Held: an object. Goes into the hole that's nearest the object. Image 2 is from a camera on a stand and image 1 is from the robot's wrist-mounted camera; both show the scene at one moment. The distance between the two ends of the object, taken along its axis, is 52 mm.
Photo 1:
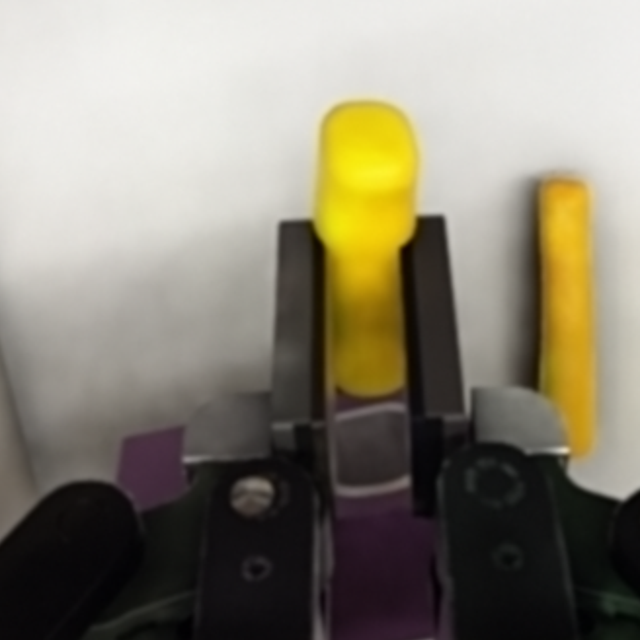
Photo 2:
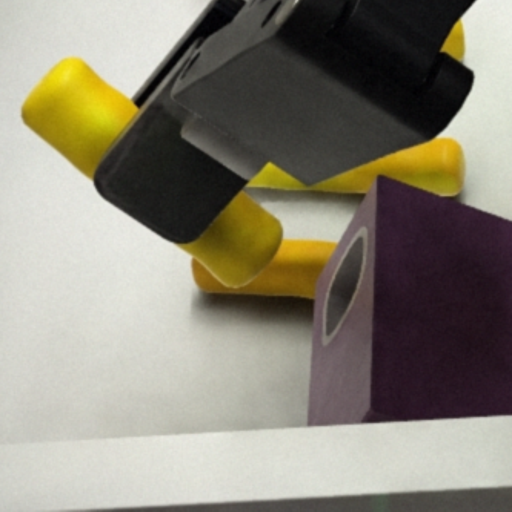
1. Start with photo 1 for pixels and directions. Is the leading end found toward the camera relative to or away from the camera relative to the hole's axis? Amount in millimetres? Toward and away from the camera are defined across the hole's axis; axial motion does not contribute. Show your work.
Photo 1: leading end at (366, 366), hole at (371, 447)
Photo 2: leading end at (264, 262), hole at (343, 285)
Let g be the gap along the axis, d the offset away from photo 1's camera, and s the offset to the right in photo 1
s ≈ 2.9 mm
In photo 1 it looks 12.5 mm out along the axis: 0.73 g + 0.68 d - 0.01 s = 12.5
In photo 2 it looks 0.6 mm across the axis (down is positive): 0.83 d - 0.55 s = 0.6
Solving: g = 14.7 mm, d = 2.6 mm
So: away, 2.6 mm
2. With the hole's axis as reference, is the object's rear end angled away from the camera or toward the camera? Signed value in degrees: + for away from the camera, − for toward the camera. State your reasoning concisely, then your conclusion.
If it were straight, the object would be seen about 51° from end-on
It's seen about 34° from end-on
Its rear end leans 51 - 34 = 17° toward the camera, so its leading end points away from the camera
So: -17
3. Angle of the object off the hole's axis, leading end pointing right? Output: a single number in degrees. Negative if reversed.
-9
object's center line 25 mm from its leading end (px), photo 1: (367, 267)
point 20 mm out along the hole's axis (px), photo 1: (344, 356)
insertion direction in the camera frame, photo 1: [0.22, 0.79, 0.57]
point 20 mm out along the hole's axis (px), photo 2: (242, 251)
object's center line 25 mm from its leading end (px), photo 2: (159, 177)
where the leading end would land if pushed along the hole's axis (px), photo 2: (338, 287)
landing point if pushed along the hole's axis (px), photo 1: (384, 432)
